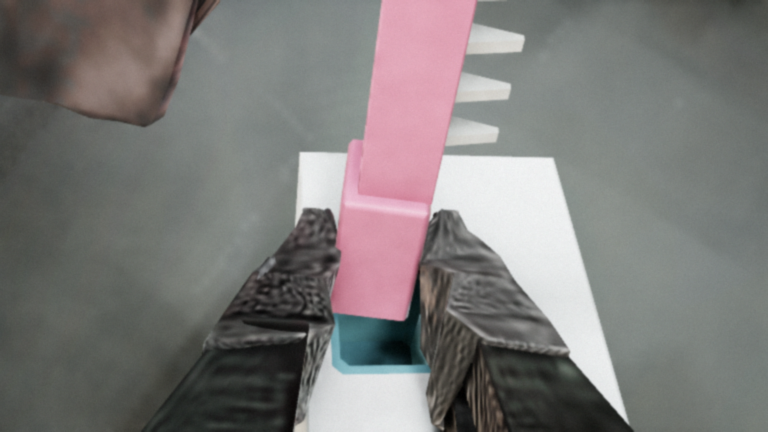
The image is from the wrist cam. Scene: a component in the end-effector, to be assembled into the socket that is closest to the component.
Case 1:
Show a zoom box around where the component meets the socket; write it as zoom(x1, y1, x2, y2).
zoom(140, 32, 540, 432)
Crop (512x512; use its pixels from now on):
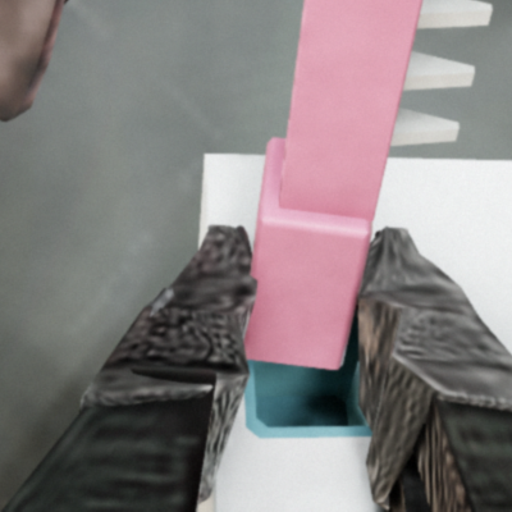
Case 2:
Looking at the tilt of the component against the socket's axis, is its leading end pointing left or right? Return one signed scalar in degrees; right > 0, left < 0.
1
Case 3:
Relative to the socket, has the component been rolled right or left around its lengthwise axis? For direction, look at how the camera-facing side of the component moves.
left
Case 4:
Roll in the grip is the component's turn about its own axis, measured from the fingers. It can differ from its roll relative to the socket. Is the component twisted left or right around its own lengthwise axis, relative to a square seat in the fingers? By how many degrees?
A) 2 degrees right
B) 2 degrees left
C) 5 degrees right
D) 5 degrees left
D
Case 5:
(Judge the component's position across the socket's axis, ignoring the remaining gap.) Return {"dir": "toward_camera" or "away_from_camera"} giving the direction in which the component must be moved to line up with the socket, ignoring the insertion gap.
{"dir": "toward_camera"}
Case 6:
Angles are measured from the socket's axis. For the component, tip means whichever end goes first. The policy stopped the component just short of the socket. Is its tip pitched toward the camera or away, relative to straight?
Its tip is pitched toward the camera.
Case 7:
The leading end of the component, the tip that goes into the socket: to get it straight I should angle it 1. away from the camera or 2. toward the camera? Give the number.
1
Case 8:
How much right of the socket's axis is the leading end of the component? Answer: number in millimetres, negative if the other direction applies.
-4
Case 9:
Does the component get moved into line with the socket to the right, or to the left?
right
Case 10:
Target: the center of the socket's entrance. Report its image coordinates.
(317, 361)
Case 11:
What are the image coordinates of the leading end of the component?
(295, 324)
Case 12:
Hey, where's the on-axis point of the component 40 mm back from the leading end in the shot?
(339, 57)
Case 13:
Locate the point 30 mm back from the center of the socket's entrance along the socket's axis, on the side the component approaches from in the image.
(354, 203)
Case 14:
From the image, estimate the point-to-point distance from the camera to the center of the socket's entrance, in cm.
13.0 cm
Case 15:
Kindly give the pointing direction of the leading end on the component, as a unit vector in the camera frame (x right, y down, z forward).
[-0.12, 0.70, 0.71]
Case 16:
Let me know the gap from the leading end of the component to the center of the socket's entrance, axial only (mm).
3 mm
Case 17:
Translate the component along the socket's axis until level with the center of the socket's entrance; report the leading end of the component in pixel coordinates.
(292, 338)
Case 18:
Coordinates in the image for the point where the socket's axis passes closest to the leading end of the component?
(320, 348)
